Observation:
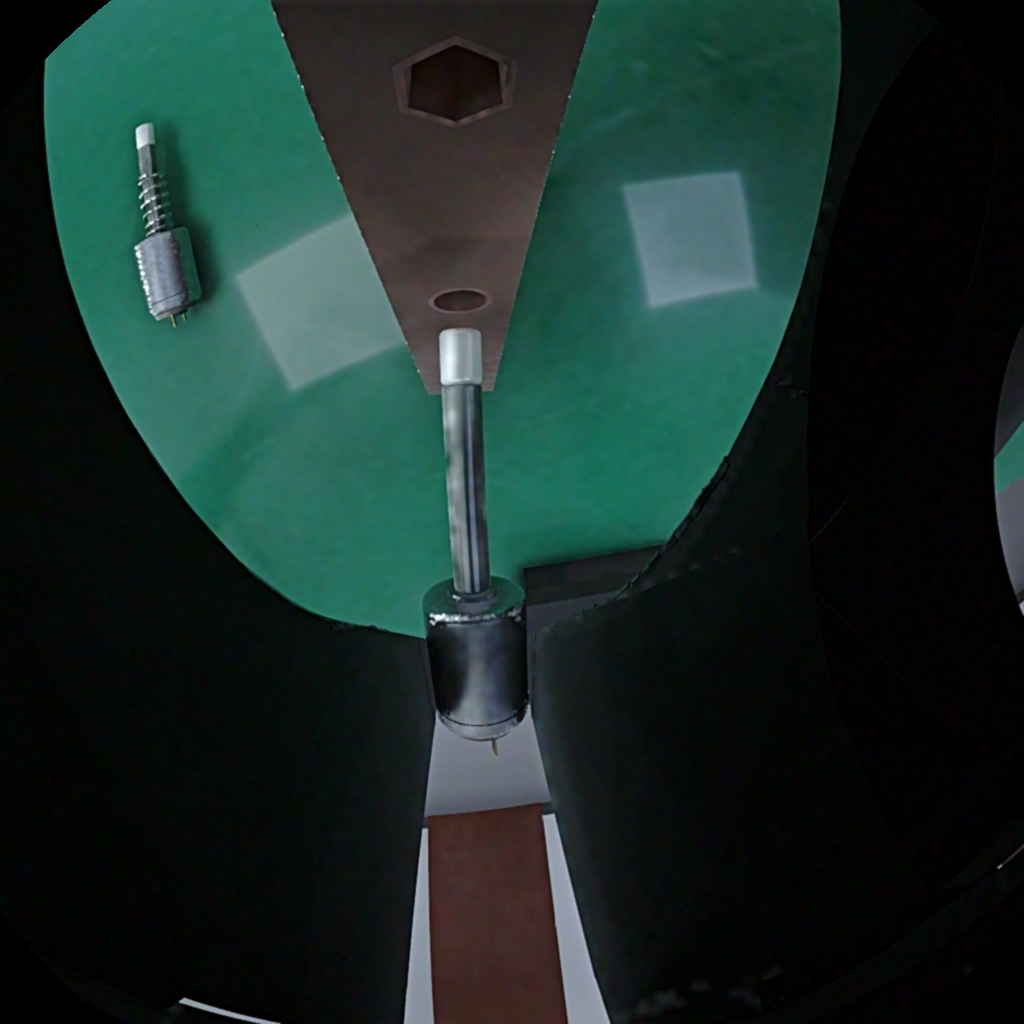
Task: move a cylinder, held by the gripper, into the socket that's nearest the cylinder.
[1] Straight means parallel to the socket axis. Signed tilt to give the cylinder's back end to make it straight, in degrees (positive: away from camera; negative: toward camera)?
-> -11°
